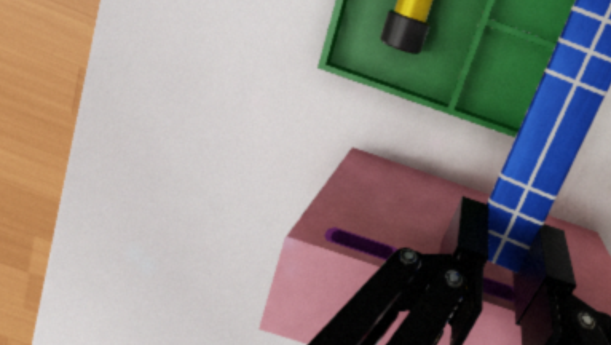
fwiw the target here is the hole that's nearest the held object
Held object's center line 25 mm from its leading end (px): [527, 185]

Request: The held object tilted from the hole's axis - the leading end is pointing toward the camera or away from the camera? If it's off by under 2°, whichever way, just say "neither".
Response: neither

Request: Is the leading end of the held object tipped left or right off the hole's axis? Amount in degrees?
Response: 0°

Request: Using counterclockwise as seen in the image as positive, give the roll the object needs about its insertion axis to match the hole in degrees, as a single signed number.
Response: 8

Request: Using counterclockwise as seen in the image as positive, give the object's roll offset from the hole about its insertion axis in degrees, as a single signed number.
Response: -8
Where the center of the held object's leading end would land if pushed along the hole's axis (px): [479, 291]
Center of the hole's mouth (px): [485, 284]
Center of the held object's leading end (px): [492, 261]
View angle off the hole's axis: 56°

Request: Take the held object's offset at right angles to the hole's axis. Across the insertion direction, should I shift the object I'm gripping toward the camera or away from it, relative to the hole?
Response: I should shift it away from the camera.

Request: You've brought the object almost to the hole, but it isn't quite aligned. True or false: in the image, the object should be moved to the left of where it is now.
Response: False

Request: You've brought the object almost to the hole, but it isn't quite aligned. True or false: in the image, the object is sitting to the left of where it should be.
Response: True
